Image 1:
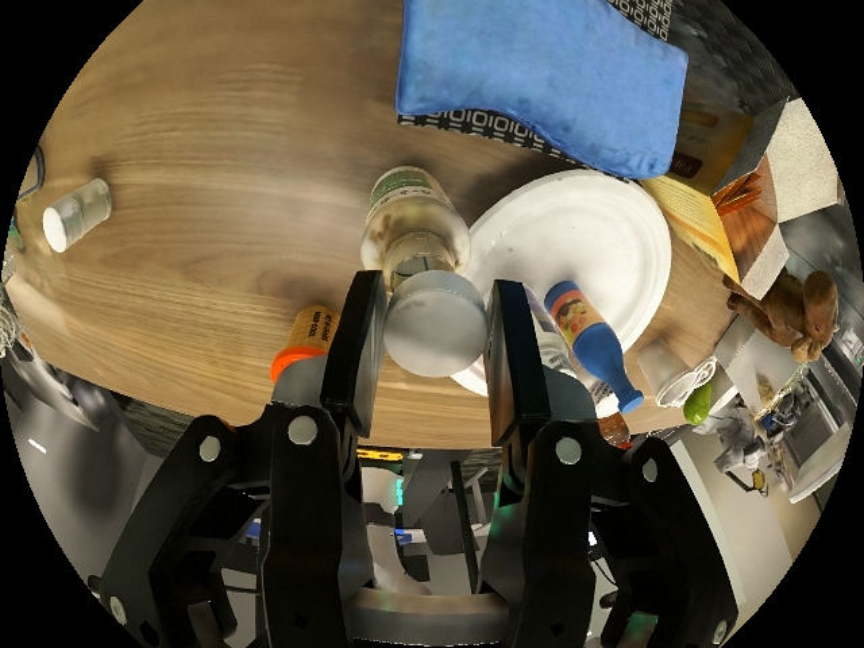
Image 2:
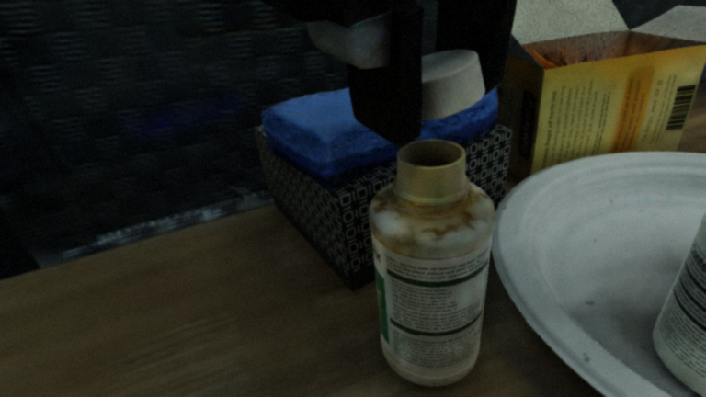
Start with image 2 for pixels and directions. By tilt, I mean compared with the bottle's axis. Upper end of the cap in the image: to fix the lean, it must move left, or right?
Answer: right

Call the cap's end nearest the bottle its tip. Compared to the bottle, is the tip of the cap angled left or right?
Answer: Right.

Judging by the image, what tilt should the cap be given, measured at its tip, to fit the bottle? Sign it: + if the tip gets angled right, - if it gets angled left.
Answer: -13°

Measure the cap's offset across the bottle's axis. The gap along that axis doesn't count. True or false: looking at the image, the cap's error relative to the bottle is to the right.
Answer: True

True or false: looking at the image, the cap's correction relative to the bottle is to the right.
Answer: False

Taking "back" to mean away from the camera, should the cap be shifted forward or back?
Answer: forward

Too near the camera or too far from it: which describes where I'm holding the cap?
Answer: Too far from it.

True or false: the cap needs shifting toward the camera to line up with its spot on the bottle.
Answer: True
